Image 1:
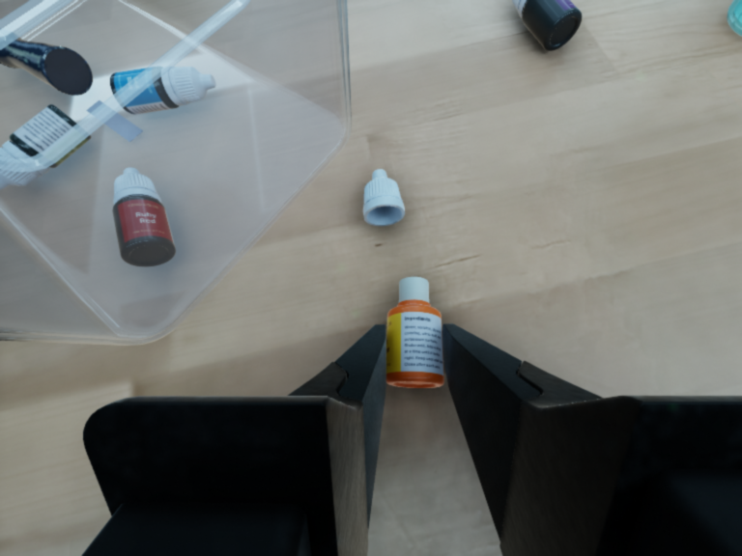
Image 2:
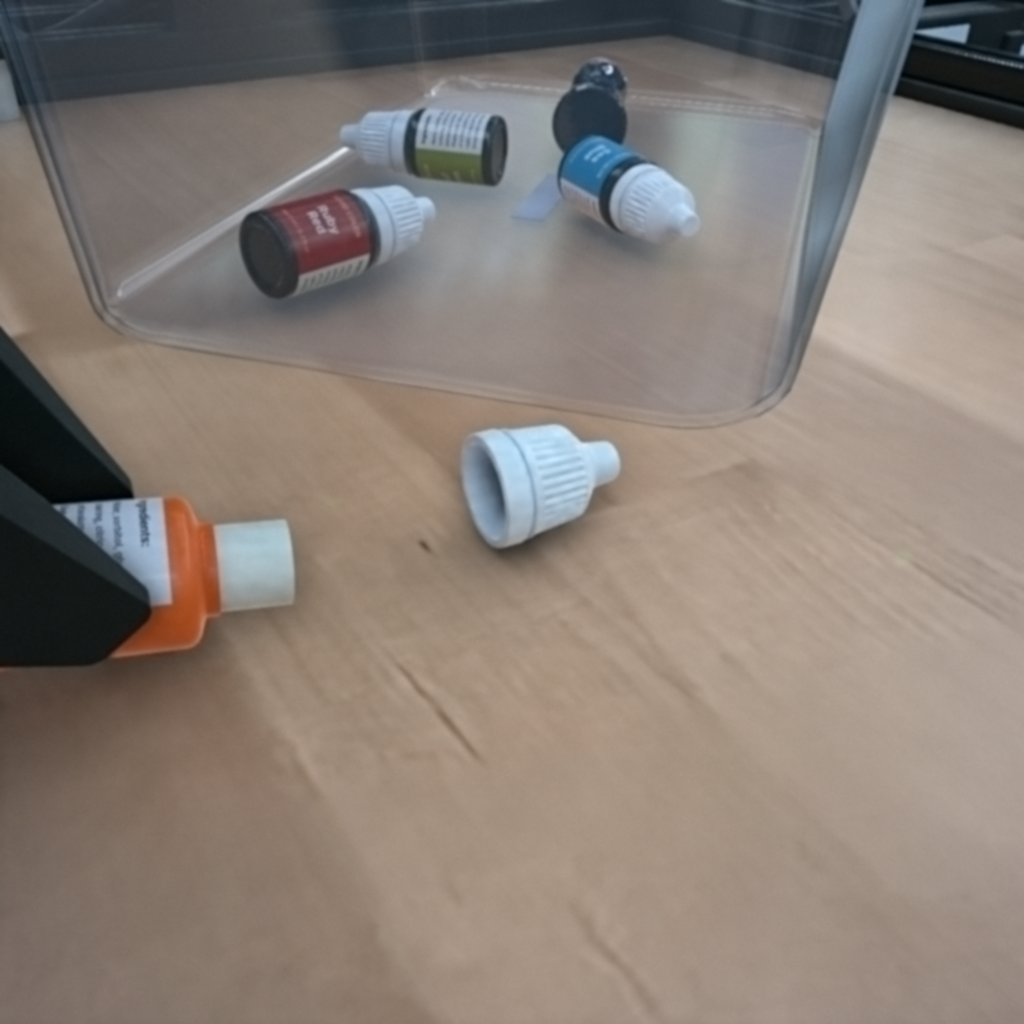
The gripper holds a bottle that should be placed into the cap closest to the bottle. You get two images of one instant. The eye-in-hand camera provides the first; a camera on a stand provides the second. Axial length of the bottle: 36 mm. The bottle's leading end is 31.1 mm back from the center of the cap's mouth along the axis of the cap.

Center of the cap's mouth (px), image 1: (384, 215)
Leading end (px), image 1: (413, 283)
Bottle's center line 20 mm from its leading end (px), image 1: (414, 336)
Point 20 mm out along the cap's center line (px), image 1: (389, 260)
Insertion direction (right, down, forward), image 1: [-0.09, -0.93, 0.35]
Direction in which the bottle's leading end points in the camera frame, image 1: [0.05, -0.90, 0.43]
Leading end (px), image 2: (288, 561)
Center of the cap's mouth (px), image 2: (484, 491)
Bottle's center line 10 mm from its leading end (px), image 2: (206, 569)
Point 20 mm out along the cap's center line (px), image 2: (353, 524)
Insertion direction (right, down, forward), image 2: [0.90, -0.23, 0.37]
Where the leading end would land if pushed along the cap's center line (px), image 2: (507, 505)
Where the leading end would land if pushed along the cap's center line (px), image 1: (403, 210)
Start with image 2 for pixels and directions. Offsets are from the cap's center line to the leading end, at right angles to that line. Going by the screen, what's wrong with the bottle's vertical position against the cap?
It's low
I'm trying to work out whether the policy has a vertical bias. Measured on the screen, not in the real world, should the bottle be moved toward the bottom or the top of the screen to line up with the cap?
Top
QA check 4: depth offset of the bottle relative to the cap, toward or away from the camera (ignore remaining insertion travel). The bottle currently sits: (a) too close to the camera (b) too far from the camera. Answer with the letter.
a
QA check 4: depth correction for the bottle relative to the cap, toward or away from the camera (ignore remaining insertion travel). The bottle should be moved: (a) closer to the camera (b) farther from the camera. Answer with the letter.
b
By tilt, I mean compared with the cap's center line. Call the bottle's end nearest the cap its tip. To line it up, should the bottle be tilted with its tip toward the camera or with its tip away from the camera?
Tilt it 3° with its tip away from the camera.
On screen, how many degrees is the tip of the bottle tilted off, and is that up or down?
9°, down
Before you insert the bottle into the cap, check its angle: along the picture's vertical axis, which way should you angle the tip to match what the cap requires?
Up
